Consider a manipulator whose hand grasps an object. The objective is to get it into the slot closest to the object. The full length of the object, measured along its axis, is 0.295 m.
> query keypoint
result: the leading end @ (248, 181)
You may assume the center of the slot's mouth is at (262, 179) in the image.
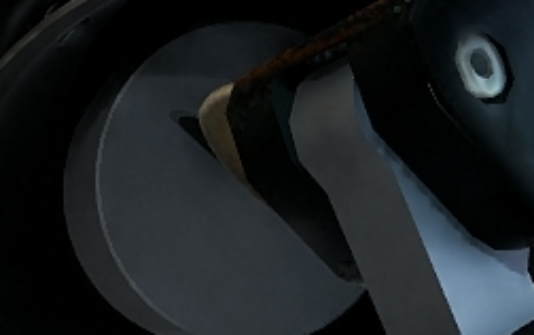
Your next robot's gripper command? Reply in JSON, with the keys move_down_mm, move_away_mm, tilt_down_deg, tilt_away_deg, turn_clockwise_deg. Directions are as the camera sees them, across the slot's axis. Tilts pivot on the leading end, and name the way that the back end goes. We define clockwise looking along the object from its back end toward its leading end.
{"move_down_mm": 0.4, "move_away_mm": 4.6, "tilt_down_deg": 1, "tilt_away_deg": -5, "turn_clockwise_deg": 0}
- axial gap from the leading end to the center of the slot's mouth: 0.6 mm
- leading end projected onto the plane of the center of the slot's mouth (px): (247, 181)
